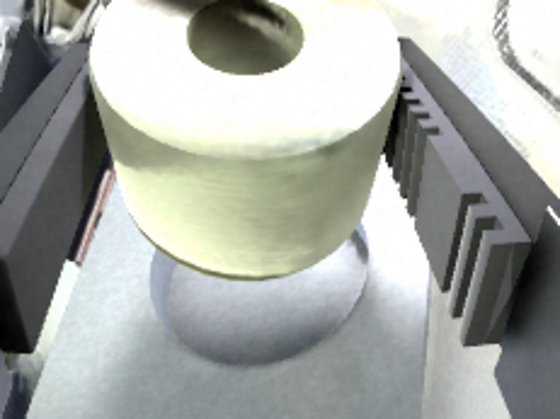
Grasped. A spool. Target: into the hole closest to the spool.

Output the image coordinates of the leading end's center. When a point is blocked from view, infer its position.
(246,170)
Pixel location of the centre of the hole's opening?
(255,259)
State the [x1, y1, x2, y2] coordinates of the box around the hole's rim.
[149, 169, 368, 367]
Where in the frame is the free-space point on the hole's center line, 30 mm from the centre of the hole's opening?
(209,167)
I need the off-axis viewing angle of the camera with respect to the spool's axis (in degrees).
37°
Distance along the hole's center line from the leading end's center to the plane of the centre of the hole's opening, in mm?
26.8 mm
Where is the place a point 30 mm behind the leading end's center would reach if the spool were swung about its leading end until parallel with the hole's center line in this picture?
(188,32)
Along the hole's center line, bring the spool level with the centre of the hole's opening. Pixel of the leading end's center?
(281,253)
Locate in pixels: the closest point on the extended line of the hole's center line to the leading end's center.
(215,178)
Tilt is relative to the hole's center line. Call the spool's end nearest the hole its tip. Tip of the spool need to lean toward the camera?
Yes
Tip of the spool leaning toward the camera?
No
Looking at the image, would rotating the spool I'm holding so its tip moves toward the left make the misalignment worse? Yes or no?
Yes
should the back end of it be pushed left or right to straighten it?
left
